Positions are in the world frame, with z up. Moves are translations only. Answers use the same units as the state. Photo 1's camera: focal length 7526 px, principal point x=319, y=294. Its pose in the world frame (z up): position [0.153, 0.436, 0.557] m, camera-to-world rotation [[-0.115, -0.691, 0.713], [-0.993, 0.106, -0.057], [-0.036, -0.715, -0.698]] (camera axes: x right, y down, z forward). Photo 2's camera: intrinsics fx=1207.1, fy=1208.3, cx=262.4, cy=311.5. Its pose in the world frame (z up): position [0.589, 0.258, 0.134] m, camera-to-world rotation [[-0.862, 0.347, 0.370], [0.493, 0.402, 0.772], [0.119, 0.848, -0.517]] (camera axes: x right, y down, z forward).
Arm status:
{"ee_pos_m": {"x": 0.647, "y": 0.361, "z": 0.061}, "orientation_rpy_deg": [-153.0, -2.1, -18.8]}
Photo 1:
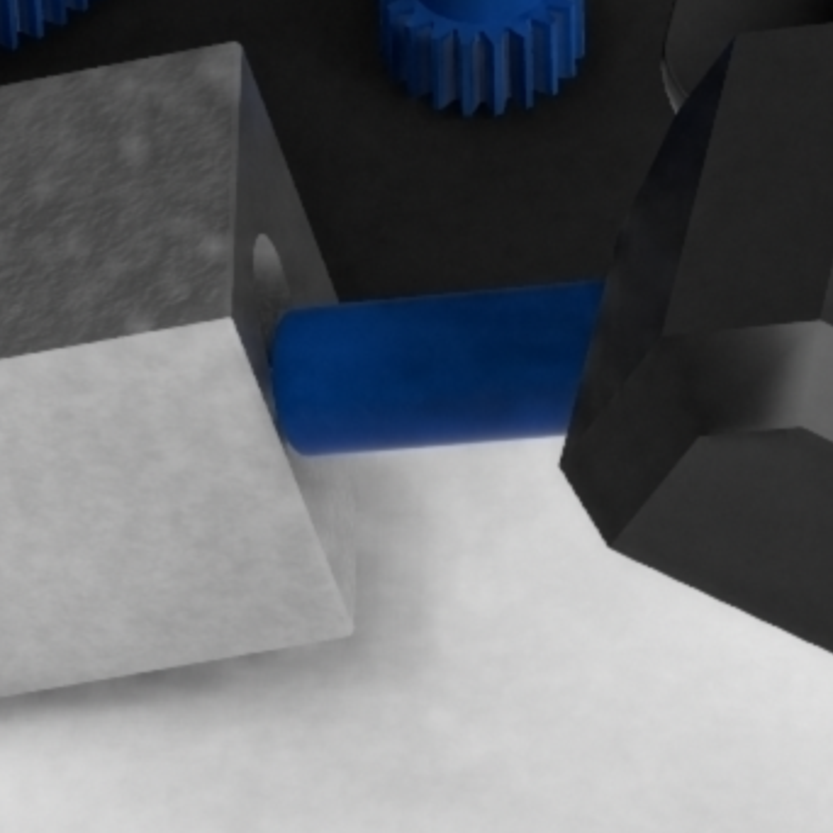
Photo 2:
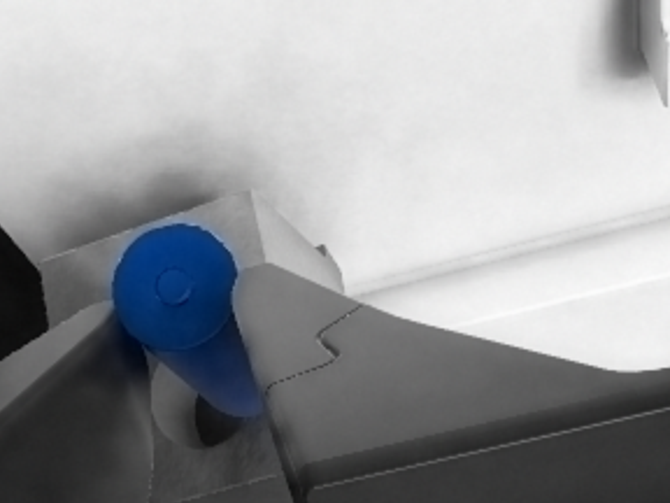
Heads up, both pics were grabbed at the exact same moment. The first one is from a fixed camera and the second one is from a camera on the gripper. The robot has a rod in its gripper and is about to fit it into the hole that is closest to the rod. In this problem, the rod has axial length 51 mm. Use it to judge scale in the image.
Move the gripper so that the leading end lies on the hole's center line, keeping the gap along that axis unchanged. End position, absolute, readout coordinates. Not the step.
{"x": 0.655, "y": 0.360, "z": 0.062}

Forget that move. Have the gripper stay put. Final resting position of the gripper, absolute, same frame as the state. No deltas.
{"x": 0.647, "y": 0.361, "z": 0.061}
